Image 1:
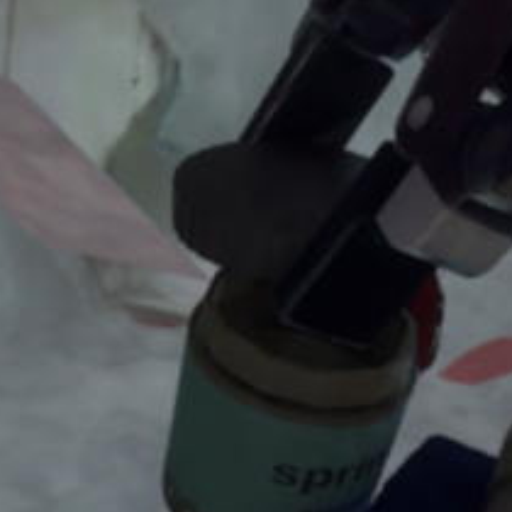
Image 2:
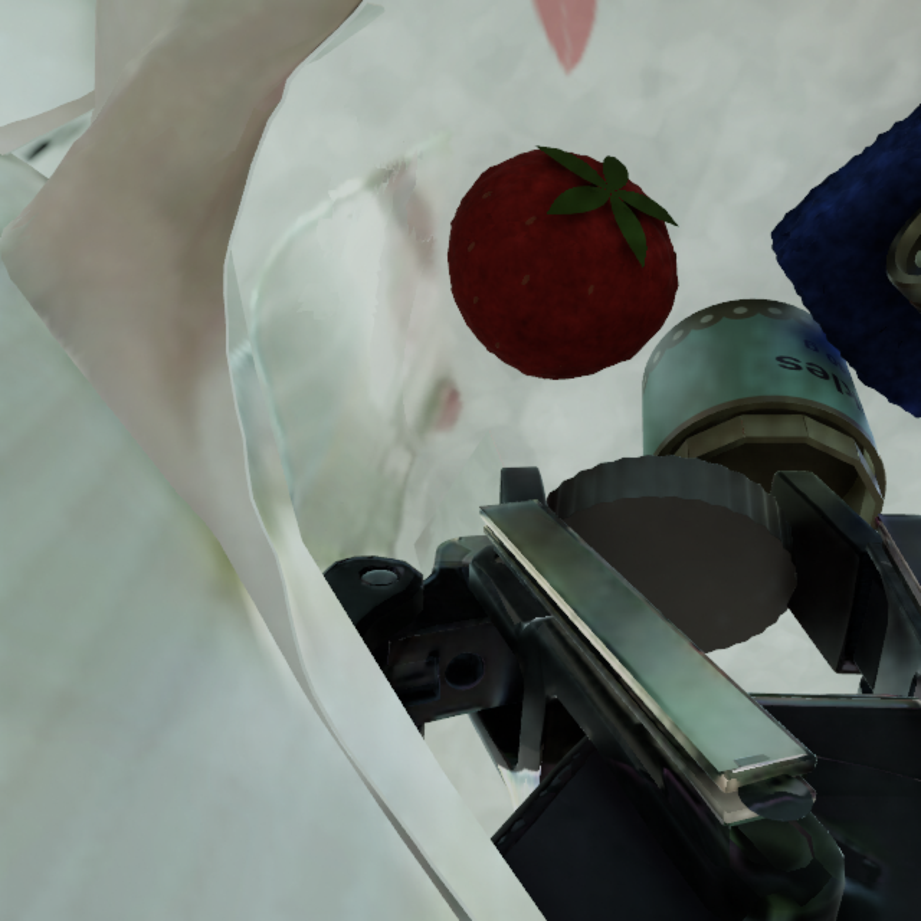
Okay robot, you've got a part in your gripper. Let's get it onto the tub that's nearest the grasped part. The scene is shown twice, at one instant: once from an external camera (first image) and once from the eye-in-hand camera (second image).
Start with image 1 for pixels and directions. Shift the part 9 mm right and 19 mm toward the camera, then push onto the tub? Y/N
No. Tilt the part's back end 7° right and 3° away from the camera, pivoting on its leading end. Then make that move, and guide it straight on.
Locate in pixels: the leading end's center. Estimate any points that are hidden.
(287, 224)
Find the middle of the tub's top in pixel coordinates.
(312, 309)
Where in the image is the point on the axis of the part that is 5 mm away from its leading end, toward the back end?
(289, 202)
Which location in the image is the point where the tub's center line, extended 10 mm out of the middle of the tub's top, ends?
(324, 264)
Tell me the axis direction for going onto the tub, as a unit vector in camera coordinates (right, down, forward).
[-0.18, 0.84, 0.51]
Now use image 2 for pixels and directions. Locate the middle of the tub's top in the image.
(765, 522)
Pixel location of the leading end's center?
(657, 543)
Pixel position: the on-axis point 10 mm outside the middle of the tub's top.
(771, 558)
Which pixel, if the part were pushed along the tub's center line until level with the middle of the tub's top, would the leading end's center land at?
(656, 516)
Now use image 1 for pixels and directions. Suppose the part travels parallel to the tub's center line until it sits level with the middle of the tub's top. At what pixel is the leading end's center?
(279, 256)
